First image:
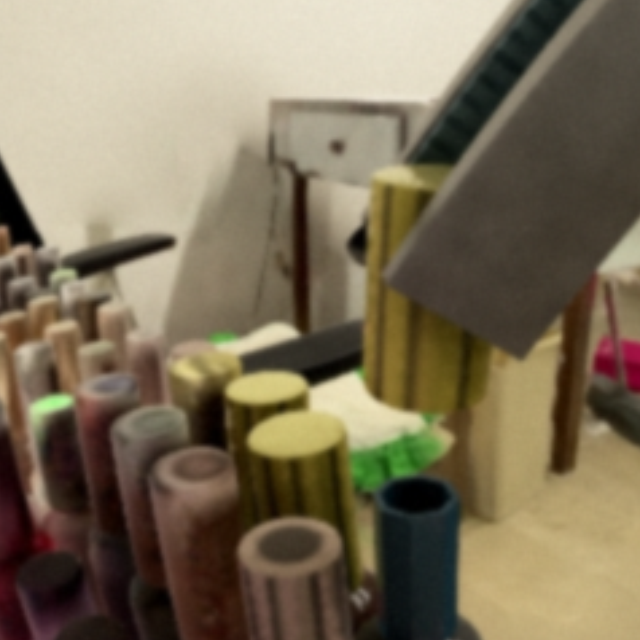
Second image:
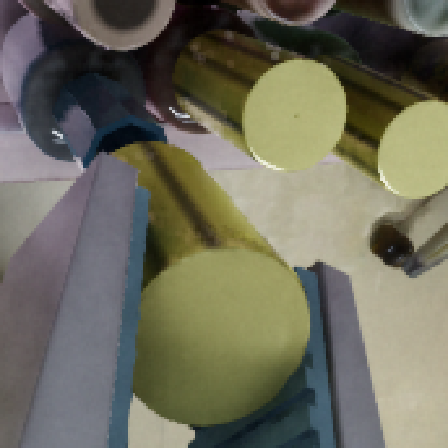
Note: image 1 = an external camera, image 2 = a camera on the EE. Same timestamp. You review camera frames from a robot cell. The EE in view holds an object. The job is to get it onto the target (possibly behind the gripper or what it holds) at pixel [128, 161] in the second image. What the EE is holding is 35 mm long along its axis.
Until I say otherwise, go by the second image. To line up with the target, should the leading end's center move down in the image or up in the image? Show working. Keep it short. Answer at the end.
Leading end at (145, 210), target at (128, 161)
Gap along the axis ≈ 23.3 mm
Pushed straight on, it lands at (108, 156)
Its miss has a component of 6.3 px up in the image
Scale that way ≈ 5.5 px/mm
Offset = 6.3 / 5.5 = 1.1 mm
Answer: down

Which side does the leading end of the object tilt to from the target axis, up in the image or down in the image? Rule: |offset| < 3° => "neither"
neither

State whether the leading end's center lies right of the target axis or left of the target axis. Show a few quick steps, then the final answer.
Leading end at (145, 210), target at (128, 161)
Gap along the axis ≈ 23.3 mm
Pushed straight on, it lands at (108, 156)
Its miss has a component of 20.4 px left
Scale that way ≈ 5.67 px/mm
Offset = 20.4 / 5.67 = 3.6 mm
Answer: left

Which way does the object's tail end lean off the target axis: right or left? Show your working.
Leading end at (145, 210)
30 mm back along its center line: (204, 315)
If it were straight, that would be at (220, 319)
The difference has a component of 15.9 px left
At about 8.76 px/mm, that's 15.9 / 8.76 = 1.8 mm
Its tail end leans asin(1.8 / 30) = 3° that way, so its leading end points right
Answer: left
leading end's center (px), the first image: (426, 385)
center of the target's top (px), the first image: (416, 495)
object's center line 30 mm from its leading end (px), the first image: (438, 208)
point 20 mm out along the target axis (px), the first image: (417, 394)
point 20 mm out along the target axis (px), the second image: (162, 206)
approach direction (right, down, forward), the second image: [-0.28, -0.26, 0.92]
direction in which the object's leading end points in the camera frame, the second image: [-0.22, -0.24, 0.95]
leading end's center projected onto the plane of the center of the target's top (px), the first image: (424, 504)

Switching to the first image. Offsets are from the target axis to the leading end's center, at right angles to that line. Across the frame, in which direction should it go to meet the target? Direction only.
left
